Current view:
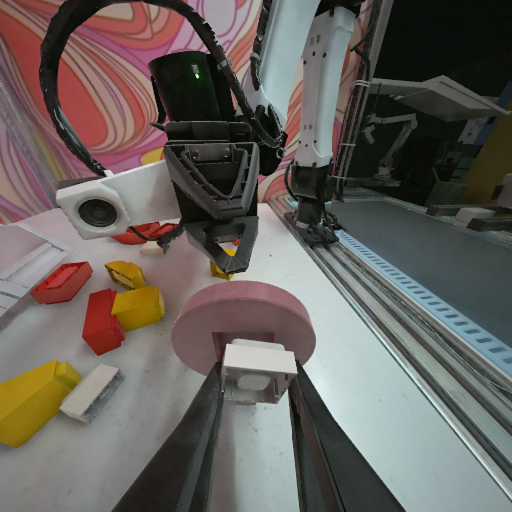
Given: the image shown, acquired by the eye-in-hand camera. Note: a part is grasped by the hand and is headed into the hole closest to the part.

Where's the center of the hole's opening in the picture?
(243, 350)
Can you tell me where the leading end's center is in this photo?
(253, 356)
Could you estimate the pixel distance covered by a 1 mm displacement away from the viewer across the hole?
1.0
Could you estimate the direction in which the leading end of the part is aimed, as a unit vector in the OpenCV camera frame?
[-0.01, -0.52, 0.86]
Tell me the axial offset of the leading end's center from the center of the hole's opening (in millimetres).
5.7 mm
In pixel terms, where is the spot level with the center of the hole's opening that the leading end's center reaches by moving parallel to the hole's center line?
(253, 345)
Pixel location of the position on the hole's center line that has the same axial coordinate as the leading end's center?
(243, 360)
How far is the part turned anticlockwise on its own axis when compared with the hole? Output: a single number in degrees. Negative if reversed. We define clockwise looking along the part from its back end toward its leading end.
-12
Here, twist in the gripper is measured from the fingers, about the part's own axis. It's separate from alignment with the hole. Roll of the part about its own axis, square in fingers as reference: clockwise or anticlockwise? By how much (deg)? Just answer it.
clockwise, 12°
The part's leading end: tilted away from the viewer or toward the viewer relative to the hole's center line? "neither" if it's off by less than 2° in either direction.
neither
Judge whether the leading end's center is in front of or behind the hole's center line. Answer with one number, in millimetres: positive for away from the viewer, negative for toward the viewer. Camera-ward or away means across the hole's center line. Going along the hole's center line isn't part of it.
-4.6
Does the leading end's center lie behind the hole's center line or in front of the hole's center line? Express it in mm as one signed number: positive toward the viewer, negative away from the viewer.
4.6
